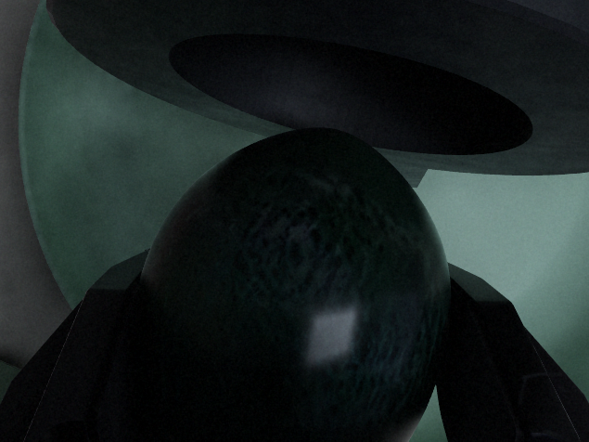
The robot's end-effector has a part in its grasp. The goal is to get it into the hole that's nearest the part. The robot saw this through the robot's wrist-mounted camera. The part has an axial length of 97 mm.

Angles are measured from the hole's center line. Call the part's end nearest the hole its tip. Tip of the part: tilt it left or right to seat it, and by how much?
Left by 2°

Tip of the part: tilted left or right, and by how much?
Right by 2°

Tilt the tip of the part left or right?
Left

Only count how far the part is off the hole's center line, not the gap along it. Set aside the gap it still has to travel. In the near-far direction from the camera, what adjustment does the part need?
Move it nearer the camera.

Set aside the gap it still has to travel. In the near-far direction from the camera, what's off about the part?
It's too far from the camera.

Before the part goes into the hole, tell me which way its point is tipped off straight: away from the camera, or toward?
Toward

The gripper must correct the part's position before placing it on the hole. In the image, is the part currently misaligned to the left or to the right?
To the left

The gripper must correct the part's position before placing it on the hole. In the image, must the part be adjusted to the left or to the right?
To the right

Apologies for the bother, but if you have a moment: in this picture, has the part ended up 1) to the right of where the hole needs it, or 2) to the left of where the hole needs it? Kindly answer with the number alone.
2
